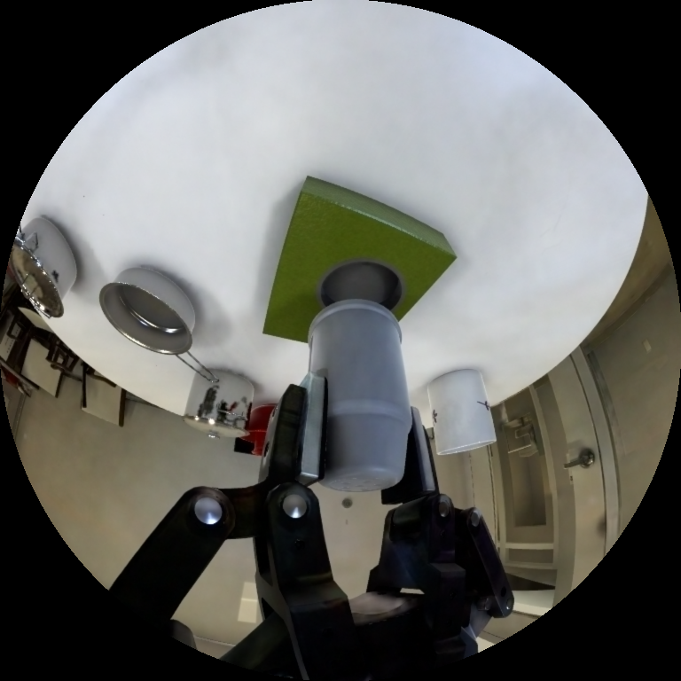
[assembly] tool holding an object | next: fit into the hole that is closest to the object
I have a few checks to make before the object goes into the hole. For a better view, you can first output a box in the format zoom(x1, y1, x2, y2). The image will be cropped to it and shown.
zoom(90, 150, 490, 550)
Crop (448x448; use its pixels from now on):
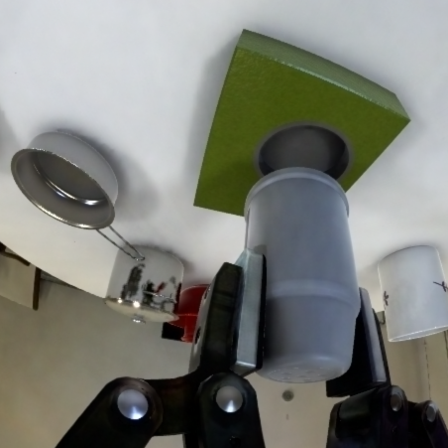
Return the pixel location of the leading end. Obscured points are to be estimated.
(296, 209)
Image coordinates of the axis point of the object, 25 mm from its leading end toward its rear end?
(298, 253)
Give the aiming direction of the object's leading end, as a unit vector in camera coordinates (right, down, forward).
[0.01, -0.66, 0.75]
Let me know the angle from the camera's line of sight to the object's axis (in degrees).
41
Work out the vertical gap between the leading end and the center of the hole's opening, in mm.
30.3
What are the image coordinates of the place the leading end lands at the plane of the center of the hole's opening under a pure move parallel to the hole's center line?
(294, 161)
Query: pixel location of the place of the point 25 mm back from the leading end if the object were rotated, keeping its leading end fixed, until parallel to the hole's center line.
(298, 261)
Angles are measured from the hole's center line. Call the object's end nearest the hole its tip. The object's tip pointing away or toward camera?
away
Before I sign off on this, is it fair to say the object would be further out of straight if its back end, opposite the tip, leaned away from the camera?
No
